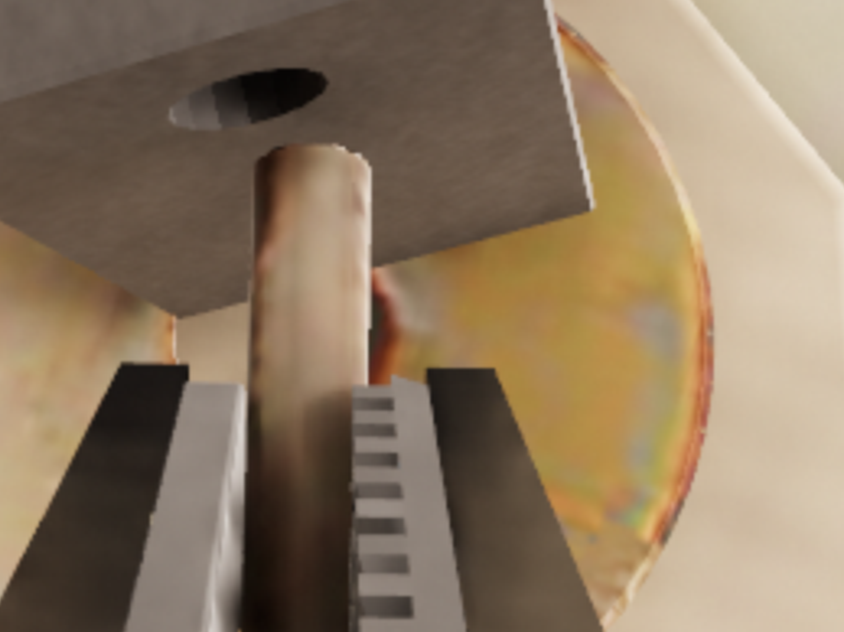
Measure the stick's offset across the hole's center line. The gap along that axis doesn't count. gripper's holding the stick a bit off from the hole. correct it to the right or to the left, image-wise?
to the left
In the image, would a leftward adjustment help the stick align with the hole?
Yes
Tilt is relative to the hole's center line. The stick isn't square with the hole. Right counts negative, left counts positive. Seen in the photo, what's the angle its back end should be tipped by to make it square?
-13°
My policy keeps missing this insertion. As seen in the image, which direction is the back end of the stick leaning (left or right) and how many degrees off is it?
Left, 13 degrees
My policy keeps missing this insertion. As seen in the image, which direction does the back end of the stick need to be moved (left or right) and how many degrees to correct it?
Right, 13 degrees
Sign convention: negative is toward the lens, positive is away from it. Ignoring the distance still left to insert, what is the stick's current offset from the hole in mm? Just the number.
3
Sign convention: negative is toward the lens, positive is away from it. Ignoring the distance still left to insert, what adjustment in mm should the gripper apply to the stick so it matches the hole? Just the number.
-3
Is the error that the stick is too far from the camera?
Yes
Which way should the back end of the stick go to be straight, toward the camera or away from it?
Away from the camera, by 9°.
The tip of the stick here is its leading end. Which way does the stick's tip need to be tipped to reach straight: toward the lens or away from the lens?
Toward the lens, by 9°.
